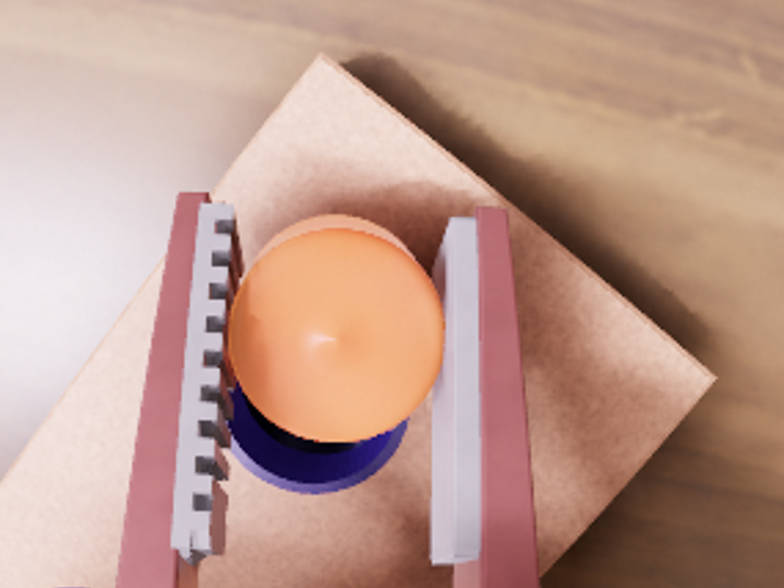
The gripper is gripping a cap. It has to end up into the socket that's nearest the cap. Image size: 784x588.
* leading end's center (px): x=335, y=307
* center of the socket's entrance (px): x=309, y=400
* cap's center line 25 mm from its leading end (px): x=337, y=340
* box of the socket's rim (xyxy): [222, 312, 399, 483]
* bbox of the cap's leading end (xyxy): [242, 214, 427, 396]
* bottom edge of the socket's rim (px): x=311, y=484
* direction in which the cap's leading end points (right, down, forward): [-0.04, -0.10, 0.99]
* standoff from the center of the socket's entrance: 5.0 mm
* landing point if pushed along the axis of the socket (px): x=337, y=302
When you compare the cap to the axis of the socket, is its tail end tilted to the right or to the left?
right
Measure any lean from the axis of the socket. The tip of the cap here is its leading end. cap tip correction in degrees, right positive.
5
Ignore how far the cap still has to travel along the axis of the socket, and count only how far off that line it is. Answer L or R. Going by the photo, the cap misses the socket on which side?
R
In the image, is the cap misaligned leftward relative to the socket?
No
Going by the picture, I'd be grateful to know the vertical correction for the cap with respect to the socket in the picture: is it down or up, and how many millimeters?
Down, 15.6 mm
